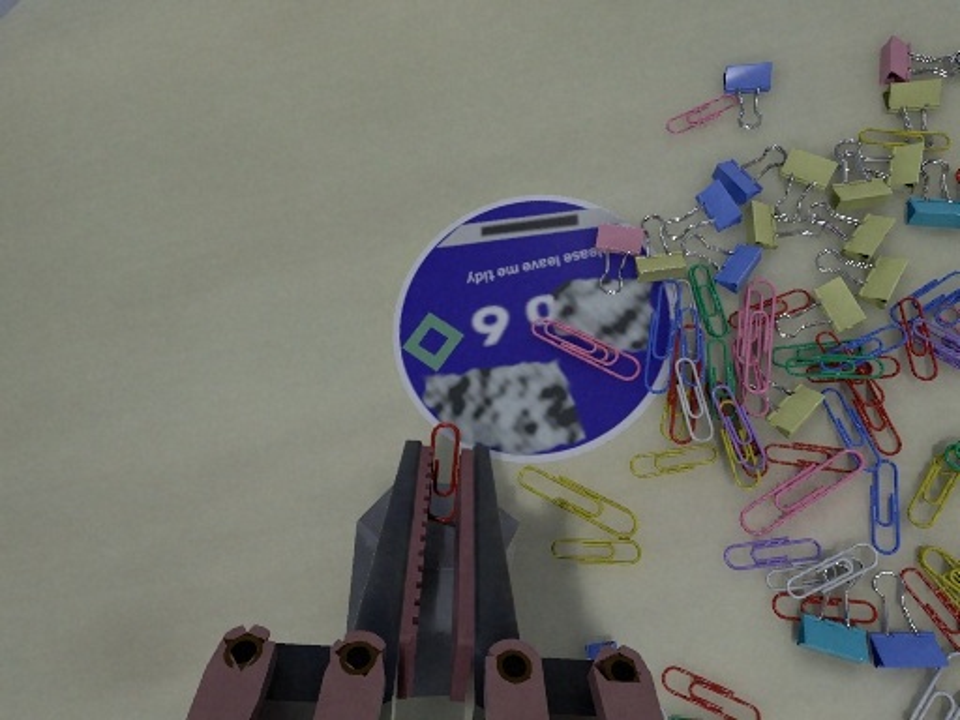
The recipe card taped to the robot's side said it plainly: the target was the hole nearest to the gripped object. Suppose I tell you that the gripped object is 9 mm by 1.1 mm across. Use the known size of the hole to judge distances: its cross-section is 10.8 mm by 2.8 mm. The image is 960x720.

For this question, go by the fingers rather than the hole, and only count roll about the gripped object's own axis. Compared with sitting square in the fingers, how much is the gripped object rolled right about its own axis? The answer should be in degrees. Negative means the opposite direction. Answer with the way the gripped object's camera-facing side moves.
2

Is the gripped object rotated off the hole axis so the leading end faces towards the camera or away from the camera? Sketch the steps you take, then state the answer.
Leading end at (440, 522)
30 mm back along its center line: (448, 434)
If it were straight, that would be at (455, 426)
The difference has a component of 7.4 px towards the camera
At about 1.7 px/mm, that's 7.4 / 1.7 = 4.4 mm
Its tail end leans asin(4.4 / 30) = 8° that way, so its leading end points away from the camera
So: away

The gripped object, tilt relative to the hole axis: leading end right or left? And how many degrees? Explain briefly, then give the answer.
Leading end at (440, 522)
30 mm back along its center line: (448, 434)
If it were straight, that would be at (455, 426)
The difference has a component of 5.1 px left
At about 3.82 px/mm, that's 5.1 / 3.82 = 1.3 mm
Its tail end leans asin(1.3 / 30) = 2° that way, so its leading end points right
So: right, 2 degrees

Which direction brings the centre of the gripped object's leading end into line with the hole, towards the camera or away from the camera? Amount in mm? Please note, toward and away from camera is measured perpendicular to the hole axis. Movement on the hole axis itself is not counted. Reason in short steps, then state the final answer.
Leading end at (440, 522), hole at (441, 520)
Gap along the axis ≈ 3.5 mm
Pushed straight in, it lands at (438, 532)
Its miss has a component of 12.3 px towards the camera
Scale that way ≈ 2.07 px/mm
Offset = 12.3 / 2.07 = 5.9 mm
So: away, 5.9 mm

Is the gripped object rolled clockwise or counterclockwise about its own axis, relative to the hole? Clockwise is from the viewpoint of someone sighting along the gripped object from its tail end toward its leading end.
counterclockwise

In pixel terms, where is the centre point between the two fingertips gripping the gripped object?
(444, 479)

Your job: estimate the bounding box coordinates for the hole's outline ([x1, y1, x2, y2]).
[423, 513, 458, 527]

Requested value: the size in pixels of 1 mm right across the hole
3.4

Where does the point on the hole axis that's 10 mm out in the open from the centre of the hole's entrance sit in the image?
(445, 491)

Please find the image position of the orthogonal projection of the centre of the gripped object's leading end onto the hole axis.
(442, 510)

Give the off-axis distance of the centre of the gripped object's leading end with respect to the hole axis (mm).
6.0 mm
